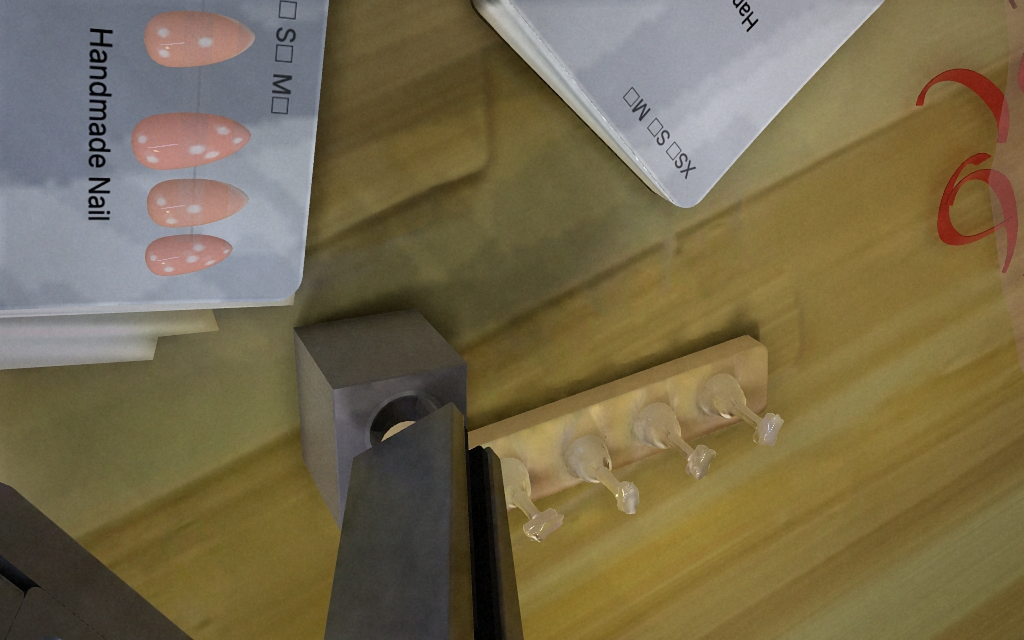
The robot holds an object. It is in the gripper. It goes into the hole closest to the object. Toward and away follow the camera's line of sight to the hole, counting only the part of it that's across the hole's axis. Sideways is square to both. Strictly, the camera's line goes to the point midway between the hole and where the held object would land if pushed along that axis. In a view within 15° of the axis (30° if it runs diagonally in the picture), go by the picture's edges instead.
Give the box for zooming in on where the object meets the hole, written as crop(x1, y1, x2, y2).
crop(310, 350, 480, 520)
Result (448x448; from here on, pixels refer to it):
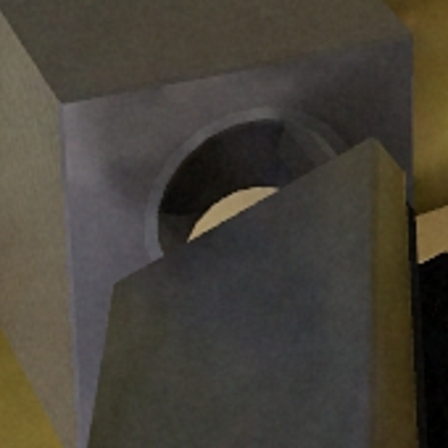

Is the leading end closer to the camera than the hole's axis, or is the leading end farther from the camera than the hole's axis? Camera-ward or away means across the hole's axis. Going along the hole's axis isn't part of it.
Farther

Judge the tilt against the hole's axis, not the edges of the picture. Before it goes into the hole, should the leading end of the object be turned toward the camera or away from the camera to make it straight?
toward

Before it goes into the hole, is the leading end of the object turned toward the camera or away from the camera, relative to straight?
away

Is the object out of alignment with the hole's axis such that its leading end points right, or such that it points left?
Left

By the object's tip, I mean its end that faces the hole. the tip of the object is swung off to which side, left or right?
left
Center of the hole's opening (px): (252, 209)
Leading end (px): (253, 262)
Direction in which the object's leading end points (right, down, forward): [-0.50, -0.18, 0.85]
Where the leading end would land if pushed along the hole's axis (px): (232, 233)
